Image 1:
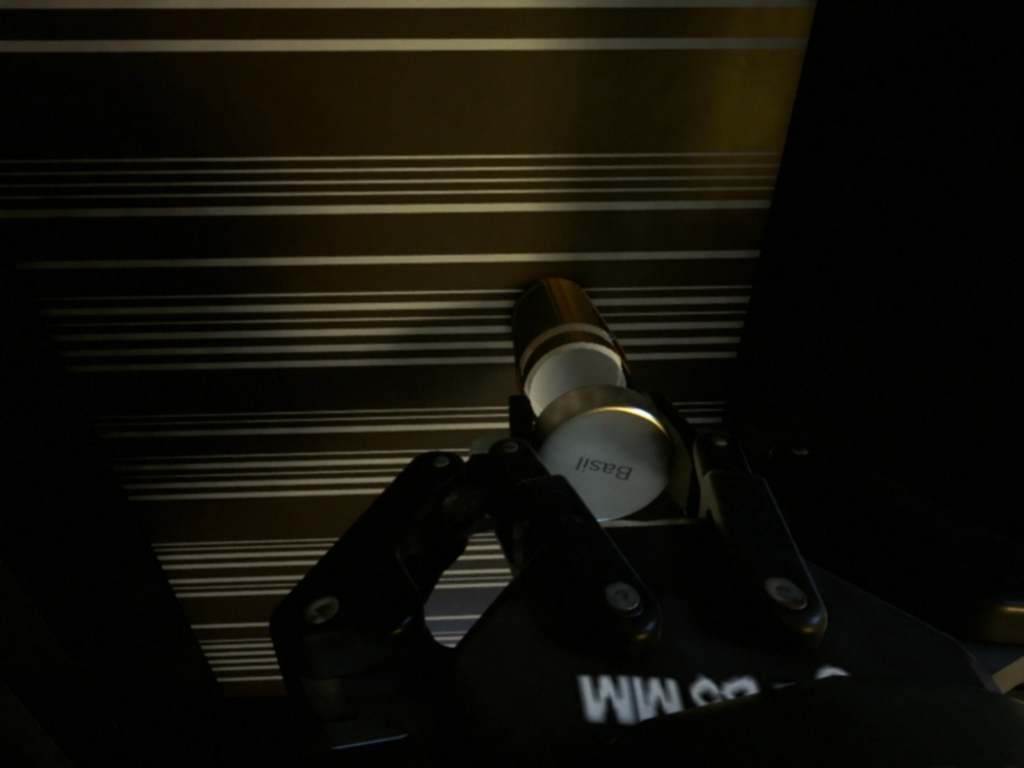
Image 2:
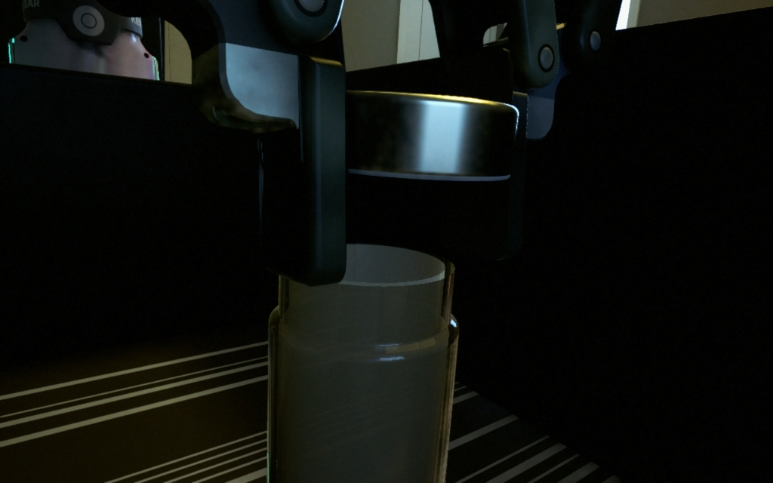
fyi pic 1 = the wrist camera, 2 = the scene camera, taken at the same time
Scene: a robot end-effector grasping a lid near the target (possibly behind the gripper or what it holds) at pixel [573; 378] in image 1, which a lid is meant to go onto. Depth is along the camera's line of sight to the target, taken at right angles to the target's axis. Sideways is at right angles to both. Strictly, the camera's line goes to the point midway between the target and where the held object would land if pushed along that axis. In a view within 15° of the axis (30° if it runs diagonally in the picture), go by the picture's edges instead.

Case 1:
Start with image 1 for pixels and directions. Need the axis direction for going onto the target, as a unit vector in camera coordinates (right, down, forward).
[-0.03, -0.45, 0.89]

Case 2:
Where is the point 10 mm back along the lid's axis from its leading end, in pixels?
(601, 461)

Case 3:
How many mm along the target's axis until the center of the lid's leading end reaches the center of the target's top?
33.4 mm

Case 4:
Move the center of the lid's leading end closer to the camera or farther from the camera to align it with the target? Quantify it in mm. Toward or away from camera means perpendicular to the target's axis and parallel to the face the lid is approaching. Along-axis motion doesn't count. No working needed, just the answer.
7.8 mm closer

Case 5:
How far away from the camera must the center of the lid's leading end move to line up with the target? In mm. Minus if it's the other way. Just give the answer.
-7.8

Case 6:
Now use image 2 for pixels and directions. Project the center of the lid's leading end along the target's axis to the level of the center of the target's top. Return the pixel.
(393, 318)

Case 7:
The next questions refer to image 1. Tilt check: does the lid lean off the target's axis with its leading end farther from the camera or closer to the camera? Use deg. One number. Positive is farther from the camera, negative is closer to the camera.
-1

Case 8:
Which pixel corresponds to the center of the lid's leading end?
(595, 442)

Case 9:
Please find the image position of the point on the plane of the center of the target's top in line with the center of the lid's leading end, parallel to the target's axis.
(578, 395)

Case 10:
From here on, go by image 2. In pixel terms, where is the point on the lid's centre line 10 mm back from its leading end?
(406, 120)

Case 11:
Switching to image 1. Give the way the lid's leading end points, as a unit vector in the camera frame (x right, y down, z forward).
[-0.03, -0.46, 0.89]

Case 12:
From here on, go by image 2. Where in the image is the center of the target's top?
(365, 310)

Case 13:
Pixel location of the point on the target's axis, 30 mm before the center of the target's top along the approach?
(372, 181)

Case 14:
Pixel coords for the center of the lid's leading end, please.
(403, 169)

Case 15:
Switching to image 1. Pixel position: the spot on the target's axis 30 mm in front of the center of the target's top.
(586, 418)

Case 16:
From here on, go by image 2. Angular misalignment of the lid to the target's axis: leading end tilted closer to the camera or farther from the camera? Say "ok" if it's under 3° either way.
ok
